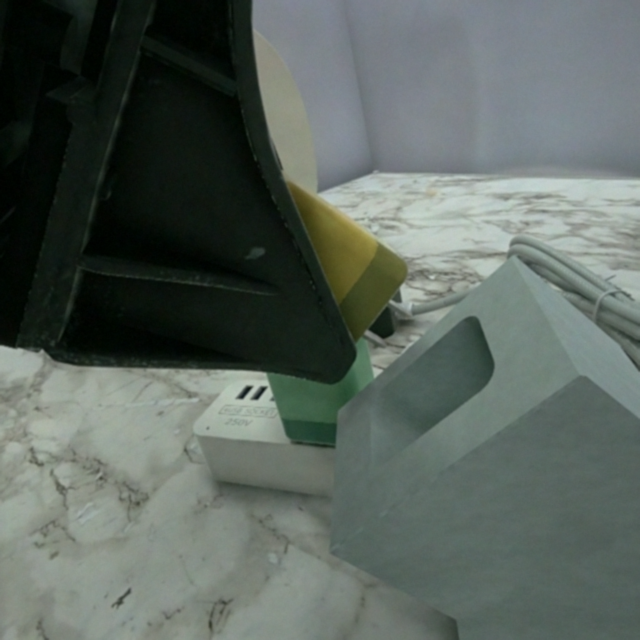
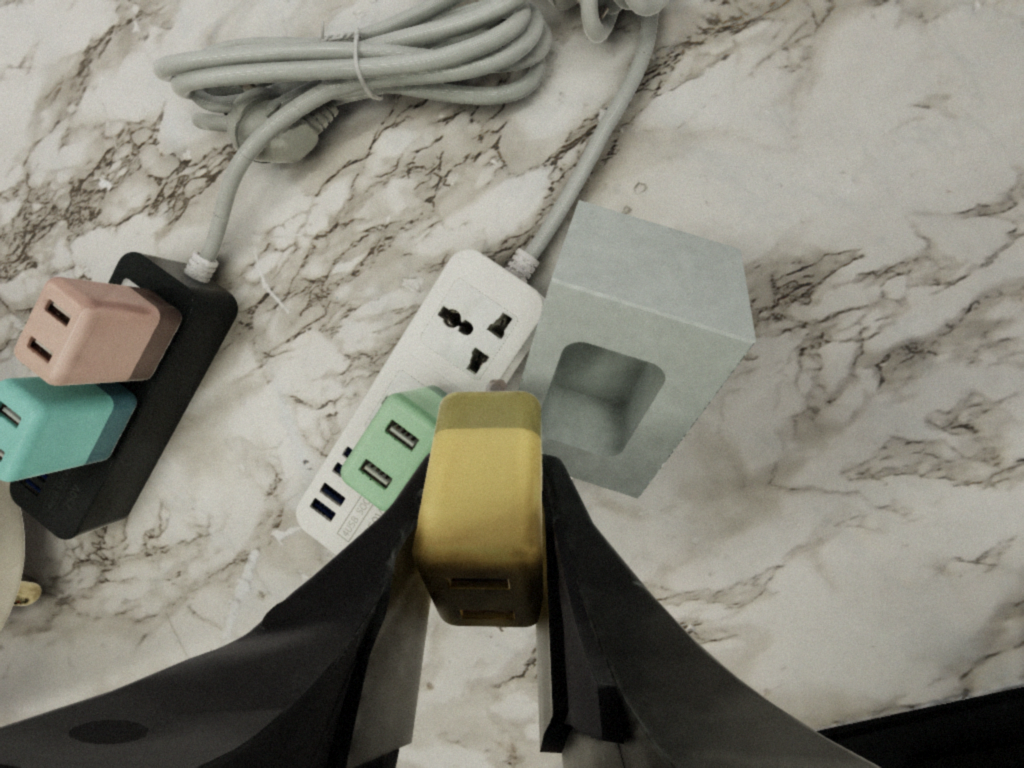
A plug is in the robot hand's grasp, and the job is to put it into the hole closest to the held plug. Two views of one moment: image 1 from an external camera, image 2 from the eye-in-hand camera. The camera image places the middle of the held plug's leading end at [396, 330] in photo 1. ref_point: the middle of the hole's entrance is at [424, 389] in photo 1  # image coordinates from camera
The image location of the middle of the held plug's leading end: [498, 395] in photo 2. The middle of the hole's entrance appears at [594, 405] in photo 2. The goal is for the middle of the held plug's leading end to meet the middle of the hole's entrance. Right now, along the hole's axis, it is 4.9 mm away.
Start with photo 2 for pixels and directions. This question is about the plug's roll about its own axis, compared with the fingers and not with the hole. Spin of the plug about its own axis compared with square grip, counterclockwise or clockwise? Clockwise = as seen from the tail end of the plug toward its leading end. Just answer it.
Counterclockwise
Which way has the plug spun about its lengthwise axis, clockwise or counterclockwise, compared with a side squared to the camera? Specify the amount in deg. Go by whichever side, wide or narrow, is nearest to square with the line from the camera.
8° counterclockwise
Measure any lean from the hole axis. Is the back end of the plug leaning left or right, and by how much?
Right, 12°
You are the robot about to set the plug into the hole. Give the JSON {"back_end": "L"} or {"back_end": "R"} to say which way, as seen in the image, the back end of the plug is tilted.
{"back_end": "R"}
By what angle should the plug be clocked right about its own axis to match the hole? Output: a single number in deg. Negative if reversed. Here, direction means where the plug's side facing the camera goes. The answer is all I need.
14
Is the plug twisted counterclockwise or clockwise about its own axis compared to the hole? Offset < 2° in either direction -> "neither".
Counterclockwise
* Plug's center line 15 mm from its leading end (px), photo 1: [362, 309]
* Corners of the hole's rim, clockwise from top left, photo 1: [370, 399], [475, 308], [500, 376], [371, 474]
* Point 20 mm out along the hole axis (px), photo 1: [369, 351]
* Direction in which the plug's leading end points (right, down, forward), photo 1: [0.78, 0.43, 0.45]
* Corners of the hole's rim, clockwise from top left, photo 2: [567, 336], [672, 369], [616, 460], [532, 433]
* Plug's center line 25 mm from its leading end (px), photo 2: [493, 461]
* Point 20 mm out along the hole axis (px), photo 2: [585, 455]
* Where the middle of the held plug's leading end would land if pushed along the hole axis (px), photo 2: [503, 384]
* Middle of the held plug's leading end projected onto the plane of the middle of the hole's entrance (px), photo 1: [407, 338]
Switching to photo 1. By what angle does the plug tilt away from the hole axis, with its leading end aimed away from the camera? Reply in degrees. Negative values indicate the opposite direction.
11
